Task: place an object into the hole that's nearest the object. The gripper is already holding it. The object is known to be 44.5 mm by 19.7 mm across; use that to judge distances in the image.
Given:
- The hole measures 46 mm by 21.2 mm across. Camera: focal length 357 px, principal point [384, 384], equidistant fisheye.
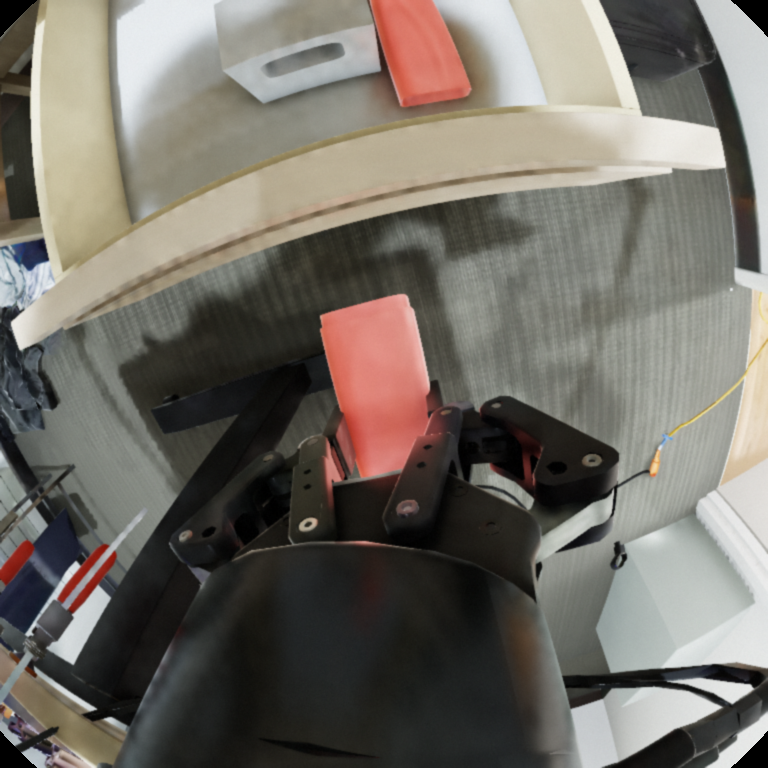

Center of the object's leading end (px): [363, 305]
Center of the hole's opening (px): [302, 60]
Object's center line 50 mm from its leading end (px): [387, 408]
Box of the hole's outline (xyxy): [260, 42, 345, 77]
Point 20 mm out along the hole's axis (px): [309, 87]
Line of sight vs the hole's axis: 59°
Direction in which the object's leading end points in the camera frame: [-0.22, -0.97, -0.08]
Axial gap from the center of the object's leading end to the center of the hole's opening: 143.9 mm
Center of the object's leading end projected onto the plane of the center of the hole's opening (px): [302, 37]
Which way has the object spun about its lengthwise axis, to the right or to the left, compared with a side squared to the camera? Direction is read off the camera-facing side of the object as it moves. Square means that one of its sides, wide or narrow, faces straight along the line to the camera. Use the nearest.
Left
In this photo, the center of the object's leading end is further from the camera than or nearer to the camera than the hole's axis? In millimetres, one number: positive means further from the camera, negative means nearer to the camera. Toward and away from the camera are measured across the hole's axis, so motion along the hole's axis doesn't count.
-24.8
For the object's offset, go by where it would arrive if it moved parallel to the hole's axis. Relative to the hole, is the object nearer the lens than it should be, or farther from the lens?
Nearer
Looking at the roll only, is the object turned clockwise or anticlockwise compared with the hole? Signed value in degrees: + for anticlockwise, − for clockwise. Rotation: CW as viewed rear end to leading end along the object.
+7
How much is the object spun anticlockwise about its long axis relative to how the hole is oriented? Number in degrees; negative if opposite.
+7
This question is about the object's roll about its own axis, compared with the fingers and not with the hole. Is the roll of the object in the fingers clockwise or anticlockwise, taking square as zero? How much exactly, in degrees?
Anticlockwise, 6°
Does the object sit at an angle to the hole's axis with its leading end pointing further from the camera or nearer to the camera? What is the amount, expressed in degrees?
Further, 18°
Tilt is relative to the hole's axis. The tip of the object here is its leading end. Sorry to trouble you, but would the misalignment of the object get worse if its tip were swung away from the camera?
Yes
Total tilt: 18°
